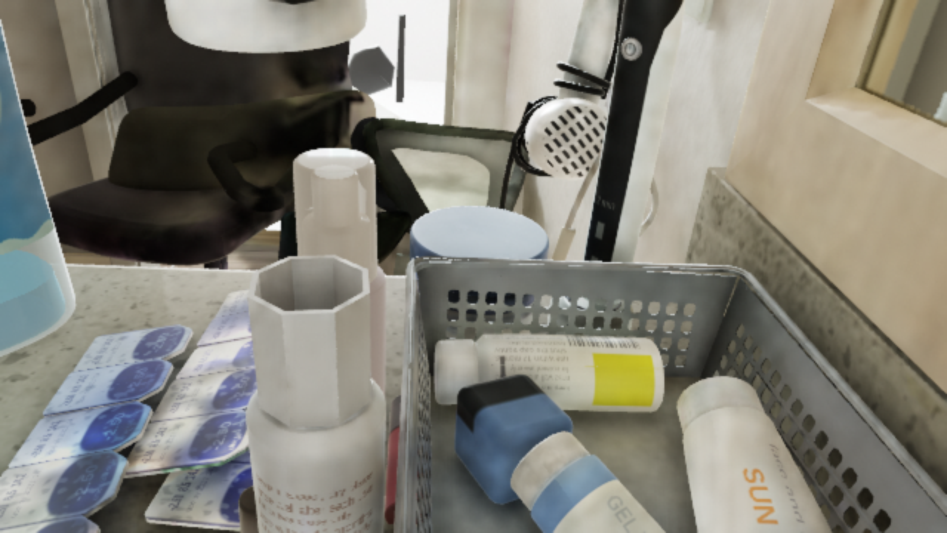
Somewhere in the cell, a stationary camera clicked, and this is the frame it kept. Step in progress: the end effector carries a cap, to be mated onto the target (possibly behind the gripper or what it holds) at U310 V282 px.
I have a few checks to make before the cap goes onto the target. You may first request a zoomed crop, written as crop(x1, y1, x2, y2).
crop(0, 0, 490, 490)
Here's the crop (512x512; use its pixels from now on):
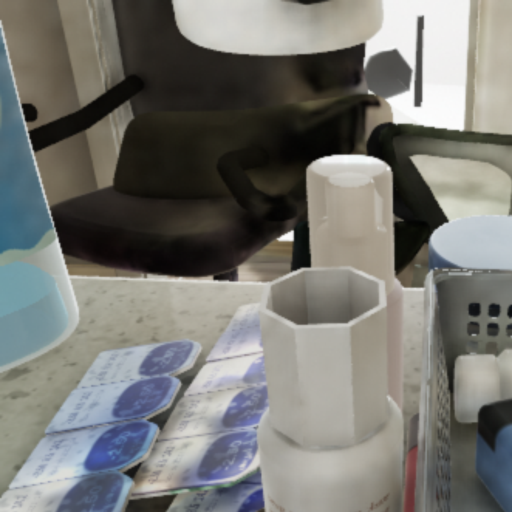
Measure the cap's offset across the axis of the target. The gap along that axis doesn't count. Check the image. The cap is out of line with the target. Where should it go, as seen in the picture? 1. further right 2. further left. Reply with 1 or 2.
1
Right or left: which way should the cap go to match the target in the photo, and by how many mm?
Right, 4.2 mm
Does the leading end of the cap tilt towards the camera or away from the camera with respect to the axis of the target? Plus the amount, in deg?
Away, 3°
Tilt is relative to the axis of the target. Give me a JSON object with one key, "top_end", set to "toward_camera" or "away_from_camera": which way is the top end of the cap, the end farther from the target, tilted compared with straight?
{"top_end": "toward_camera"}
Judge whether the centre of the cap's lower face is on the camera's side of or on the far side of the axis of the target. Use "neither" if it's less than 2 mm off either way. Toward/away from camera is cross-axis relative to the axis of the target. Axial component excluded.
Camera's side
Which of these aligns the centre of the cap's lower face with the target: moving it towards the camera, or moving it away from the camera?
Away
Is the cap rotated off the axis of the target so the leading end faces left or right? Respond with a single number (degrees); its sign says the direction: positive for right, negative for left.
3
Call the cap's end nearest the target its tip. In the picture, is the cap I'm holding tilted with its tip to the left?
No
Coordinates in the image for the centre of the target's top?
[324, 295]
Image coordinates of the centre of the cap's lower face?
[284, 31]
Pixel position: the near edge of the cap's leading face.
[285, 58]
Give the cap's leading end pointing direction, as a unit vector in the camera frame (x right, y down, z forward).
[-0.04, 0.84, 0.53]
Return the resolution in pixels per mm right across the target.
4.6
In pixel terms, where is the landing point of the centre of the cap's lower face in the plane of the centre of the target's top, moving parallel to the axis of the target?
[305, 311]
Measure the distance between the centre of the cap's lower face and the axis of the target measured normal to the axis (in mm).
7.8 mm
